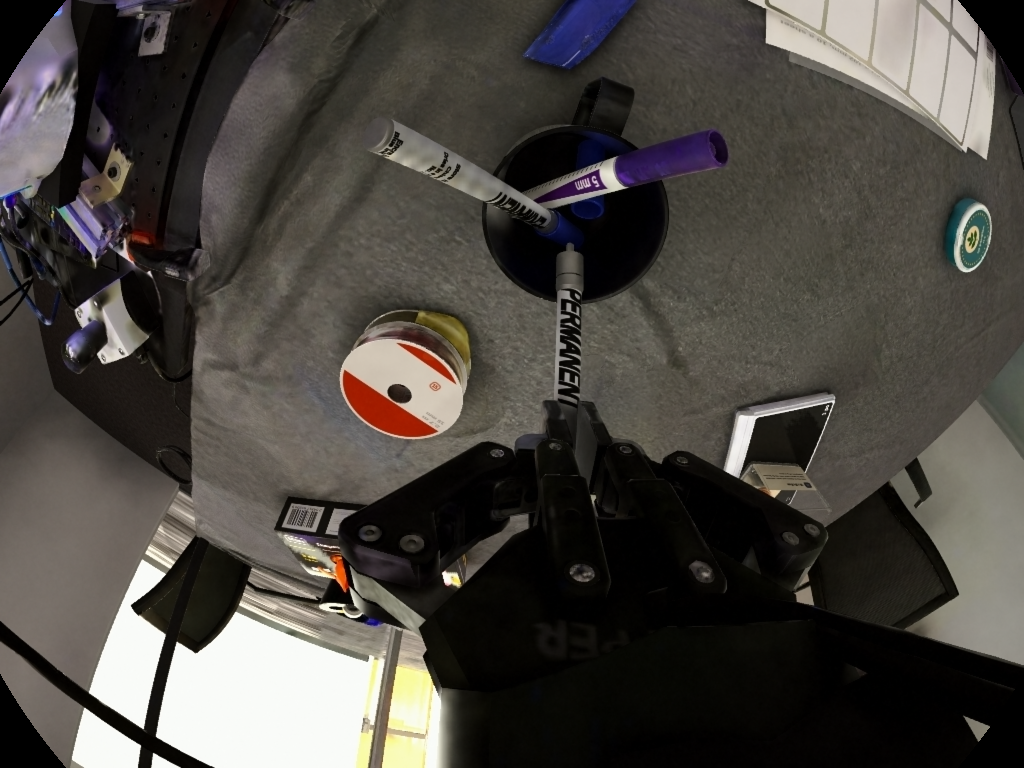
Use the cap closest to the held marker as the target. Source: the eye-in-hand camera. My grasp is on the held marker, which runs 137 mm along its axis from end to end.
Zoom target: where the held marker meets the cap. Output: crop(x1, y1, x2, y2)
crop(490, 170, 650, 330)
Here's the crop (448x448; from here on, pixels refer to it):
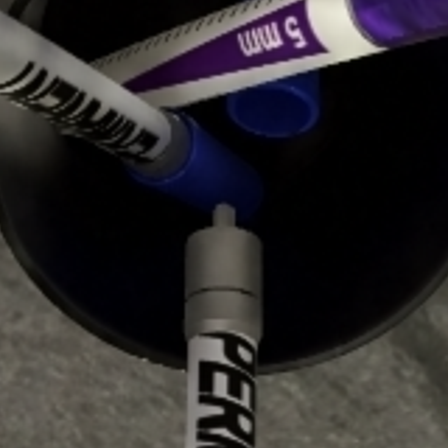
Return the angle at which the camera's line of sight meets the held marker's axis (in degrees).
60°
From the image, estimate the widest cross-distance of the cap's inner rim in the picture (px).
79 px
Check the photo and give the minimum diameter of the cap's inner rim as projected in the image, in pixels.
45 px
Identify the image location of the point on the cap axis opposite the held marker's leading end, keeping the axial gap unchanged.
[264, 211]
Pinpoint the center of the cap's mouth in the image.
[272, 111]
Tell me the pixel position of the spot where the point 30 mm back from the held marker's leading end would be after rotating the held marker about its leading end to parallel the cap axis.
[206, 360]
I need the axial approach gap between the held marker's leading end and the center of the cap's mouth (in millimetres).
22.1 mm
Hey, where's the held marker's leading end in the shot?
[224, 205]
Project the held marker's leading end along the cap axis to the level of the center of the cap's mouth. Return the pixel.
[234, 104]
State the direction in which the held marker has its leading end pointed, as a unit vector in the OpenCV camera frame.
[0.06, -0.98, 0.17]
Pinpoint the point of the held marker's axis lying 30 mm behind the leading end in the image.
[222, 363]
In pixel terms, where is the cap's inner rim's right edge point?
[311, 116]
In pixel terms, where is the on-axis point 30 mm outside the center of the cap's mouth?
[260, 250]
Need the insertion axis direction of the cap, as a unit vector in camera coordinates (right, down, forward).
[0.15, -0.97, 0.19]
